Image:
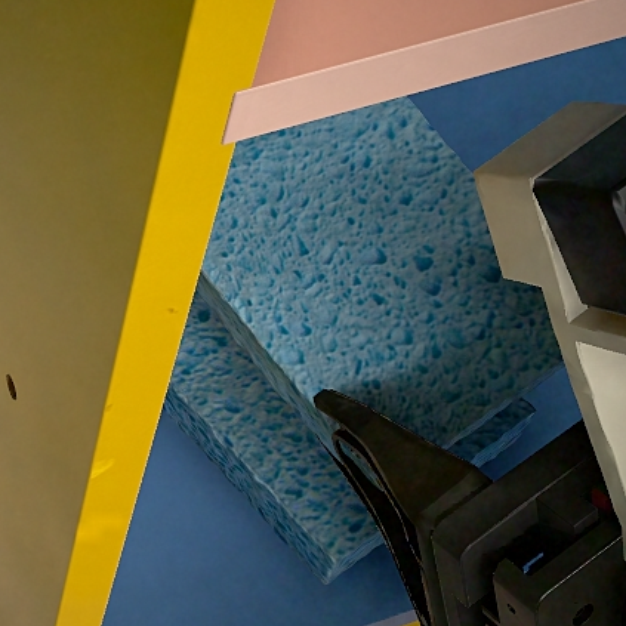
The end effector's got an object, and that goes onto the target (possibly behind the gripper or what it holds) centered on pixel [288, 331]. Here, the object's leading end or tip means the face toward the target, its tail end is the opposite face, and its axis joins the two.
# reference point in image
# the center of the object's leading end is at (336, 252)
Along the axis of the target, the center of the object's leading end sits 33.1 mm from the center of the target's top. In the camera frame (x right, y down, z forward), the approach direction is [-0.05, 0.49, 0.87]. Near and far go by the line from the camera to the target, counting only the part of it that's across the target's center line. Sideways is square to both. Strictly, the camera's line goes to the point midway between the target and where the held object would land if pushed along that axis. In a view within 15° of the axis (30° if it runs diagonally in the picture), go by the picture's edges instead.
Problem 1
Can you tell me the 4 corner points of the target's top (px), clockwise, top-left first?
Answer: (47, 254), (248, 125), (538, 412), (335, 566)

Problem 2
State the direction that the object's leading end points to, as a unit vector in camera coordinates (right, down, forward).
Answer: [0.00, 0.33, 0.94]

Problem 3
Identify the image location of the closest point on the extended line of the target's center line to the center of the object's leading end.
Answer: (312, 268)

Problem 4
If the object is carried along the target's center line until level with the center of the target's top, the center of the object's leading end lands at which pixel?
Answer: (311, 316)

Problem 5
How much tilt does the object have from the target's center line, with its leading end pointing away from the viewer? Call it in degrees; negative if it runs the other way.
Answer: 10

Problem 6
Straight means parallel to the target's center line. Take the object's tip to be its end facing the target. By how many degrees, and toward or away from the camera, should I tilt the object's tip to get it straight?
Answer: 10 degrees, toward the camera.

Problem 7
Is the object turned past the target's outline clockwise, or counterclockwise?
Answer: clockwise

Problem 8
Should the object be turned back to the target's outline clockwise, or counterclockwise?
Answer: counterclockwise

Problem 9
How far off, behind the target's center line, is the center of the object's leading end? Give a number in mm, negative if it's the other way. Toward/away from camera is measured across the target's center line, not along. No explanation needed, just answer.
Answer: 7.3

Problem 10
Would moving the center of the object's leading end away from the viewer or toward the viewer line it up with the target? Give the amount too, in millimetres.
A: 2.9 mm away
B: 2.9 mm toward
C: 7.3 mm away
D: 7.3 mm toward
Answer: D
